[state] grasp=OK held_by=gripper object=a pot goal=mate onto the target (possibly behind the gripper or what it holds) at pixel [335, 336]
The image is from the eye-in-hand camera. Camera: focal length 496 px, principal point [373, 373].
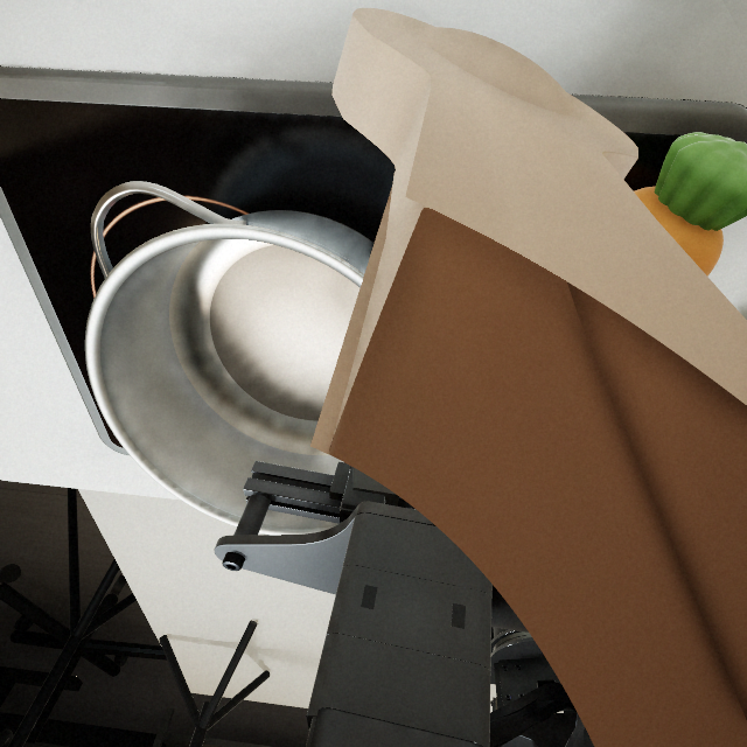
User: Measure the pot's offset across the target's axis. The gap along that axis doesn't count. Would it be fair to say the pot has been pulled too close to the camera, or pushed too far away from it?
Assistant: pulled

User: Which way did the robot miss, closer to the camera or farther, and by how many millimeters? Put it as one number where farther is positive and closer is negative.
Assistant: -2 mm

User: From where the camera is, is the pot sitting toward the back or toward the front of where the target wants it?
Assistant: front

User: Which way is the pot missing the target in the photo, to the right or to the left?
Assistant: It's missing it to the left.

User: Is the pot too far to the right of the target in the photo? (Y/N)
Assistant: N

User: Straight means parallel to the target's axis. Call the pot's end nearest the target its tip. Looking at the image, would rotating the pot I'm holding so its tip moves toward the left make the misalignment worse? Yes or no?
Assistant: No

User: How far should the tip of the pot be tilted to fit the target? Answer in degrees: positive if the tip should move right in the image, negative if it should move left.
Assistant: -6°

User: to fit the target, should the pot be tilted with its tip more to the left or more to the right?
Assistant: left

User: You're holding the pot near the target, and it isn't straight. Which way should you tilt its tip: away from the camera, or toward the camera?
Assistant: toward

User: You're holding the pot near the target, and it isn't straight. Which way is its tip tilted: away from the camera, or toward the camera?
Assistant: away

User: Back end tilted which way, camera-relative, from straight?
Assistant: Toward the camera.
